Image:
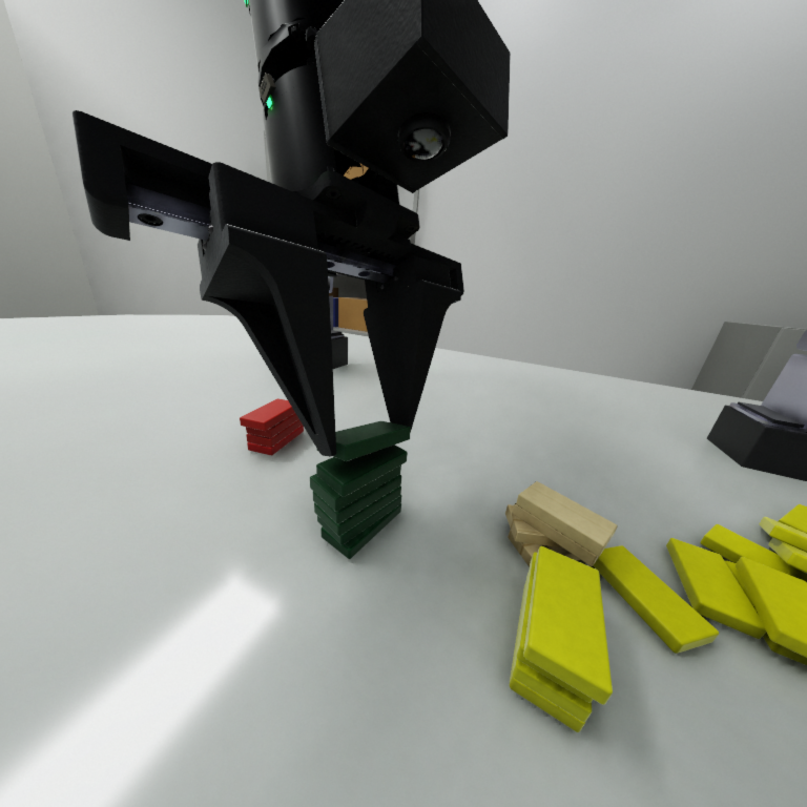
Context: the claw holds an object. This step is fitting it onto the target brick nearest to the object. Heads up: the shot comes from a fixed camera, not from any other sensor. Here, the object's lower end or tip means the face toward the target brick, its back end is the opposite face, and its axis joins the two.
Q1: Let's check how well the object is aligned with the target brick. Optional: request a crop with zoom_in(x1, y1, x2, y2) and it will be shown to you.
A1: zoom_in(280, 360, 450, 530)
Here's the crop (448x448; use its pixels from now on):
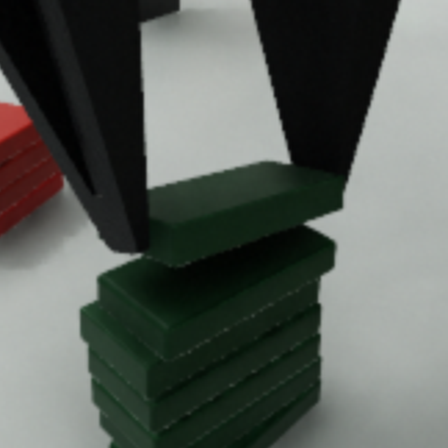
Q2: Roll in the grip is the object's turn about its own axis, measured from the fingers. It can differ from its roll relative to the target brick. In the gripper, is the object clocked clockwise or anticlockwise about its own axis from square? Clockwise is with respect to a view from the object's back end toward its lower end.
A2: Anticlockwise
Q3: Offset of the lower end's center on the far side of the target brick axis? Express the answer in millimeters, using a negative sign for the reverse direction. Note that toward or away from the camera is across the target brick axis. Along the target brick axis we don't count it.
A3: -0.1
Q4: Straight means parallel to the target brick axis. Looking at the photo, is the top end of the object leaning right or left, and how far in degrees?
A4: Left, 3°
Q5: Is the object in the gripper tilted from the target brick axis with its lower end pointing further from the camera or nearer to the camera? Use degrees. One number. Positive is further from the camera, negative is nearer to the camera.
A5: -13
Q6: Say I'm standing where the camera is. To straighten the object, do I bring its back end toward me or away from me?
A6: Toward
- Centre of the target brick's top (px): (224, 256)
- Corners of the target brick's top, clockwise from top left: (92, 273), (266, 199), (341, 240), (167, 332)
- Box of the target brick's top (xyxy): [92, 199, 341, 332]
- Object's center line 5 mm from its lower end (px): (228, 197)
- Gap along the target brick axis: 7.1 mm
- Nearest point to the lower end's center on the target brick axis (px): (225, 223)
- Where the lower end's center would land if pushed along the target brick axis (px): (227, 256)
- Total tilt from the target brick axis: 13°
